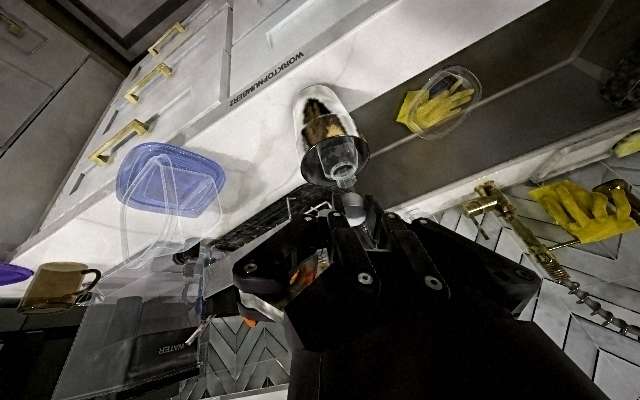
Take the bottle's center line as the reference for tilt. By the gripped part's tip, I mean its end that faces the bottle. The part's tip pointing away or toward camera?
away
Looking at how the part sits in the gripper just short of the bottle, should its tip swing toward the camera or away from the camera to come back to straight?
Its tip should swing 24° toward the camera.
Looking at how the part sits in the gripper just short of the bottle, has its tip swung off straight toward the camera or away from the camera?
Its tip has swung 24° away from the camera.
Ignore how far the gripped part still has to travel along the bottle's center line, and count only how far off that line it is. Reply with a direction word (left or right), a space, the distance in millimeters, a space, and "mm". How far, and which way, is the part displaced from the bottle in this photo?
left 4.2 mm
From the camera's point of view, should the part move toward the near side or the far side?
Toward the near side.
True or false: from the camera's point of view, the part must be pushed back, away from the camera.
False
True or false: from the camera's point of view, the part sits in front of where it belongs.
False
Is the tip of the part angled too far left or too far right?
Too far right
